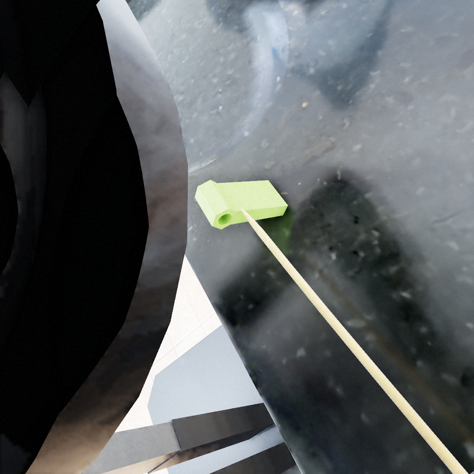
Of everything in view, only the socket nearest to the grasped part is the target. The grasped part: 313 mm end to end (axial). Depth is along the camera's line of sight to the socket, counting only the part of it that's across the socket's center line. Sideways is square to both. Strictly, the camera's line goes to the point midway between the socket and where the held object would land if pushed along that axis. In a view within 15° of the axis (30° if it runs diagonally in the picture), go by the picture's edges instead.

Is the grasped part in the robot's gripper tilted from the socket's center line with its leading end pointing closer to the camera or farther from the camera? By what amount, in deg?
4 deg farther
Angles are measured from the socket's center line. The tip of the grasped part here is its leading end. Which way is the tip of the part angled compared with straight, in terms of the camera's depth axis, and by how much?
Away from the camera, 4°
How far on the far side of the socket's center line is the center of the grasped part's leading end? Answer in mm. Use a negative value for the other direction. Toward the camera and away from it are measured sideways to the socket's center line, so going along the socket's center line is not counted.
-9.0
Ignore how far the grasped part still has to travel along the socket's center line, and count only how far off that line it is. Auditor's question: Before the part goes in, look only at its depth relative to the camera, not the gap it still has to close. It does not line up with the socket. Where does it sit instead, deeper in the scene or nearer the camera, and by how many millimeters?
Nearer the camera, 9.0 mm
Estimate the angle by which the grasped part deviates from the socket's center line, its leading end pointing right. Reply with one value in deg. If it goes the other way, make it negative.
-5
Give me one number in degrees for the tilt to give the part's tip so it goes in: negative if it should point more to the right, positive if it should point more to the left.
-5°
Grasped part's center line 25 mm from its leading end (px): [263, 235]
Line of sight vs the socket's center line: 55 deg
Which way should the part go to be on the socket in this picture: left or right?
left
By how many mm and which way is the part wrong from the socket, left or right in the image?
12.0 mm right
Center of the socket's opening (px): [225, 219]
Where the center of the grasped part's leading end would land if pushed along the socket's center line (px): [236, 201]
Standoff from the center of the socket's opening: 6.5 mm
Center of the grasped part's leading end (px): [241, 208]
